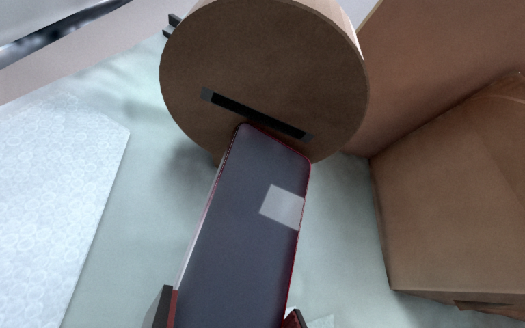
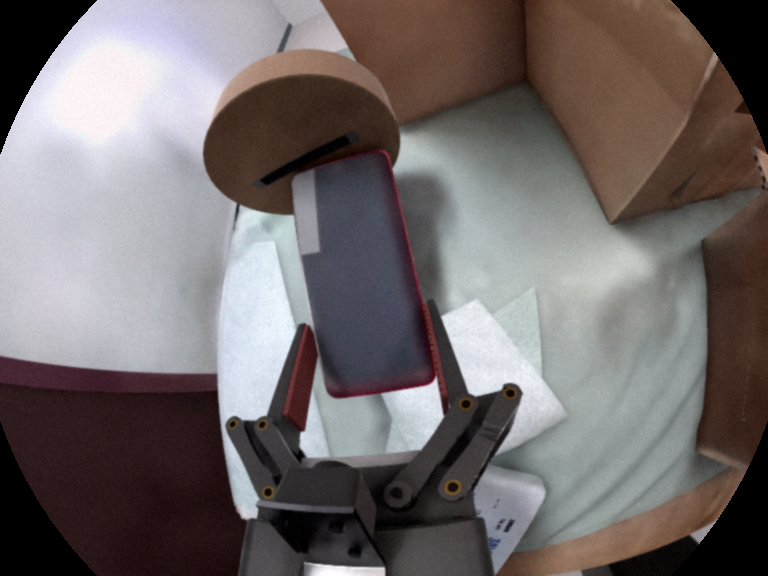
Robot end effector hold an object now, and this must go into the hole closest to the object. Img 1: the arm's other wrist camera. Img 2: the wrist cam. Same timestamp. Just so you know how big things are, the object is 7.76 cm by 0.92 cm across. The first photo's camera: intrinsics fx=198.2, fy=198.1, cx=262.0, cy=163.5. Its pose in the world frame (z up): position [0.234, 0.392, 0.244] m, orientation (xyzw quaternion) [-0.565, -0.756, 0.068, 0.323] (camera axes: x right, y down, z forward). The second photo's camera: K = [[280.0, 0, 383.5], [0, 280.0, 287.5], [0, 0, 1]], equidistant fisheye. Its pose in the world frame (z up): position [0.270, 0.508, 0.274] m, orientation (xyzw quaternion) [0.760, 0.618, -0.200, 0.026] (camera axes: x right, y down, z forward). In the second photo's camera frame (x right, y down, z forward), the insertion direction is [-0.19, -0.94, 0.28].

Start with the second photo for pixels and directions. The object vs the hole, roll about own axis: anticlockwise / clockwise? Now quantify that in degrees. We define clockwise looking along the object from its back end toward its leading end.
11 degrees clockwise

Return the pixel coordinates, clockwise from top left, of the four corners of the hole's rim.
[259, 179], [345, 135], [351, 143], [266, 185]

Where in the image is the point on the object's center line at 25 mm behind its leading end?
[342, 191]

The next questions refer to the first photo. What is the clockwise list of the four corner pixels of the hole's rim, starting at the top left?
[213, 91], [306, 132], [300, 139], [210, 101]

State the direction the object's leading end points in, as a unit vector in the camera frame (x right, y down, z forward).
[0.26, -0.88, 0.40]

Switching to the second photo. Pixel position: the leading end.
[337, 163]

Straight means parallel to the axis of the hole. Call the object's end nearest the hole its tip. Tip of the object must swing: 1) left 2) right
2

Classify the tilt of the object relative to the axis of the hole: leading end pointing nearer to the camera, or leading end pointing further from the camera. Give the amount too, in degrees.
12 degrees nearer

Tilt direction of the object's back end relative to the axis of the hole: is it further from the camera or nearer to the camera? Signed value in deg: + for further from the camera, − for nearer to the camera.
12

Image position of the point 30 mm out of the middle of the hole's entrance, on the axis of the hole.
[303, 191]

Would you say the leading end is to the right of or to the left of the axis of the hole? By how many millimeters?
27 mm right

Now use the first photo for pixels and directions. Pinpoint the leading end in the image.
[277, 142]

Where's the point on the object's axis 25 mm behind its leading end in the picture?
[270, 168]

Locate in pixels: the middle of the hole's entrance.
[260, 118]

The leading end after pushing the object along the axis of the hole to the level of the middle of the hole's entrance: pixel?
[277, 139]

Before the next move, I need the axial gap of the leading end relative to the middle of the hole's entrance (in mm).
4

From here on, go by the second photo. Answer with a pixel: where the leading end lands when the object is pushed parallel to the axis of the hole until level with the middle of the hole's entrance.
[337, 159]

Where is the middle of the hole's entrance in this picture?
[302, 161]

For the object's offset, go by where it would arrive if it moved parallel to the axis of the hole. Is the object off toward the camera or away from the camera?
away from the camera
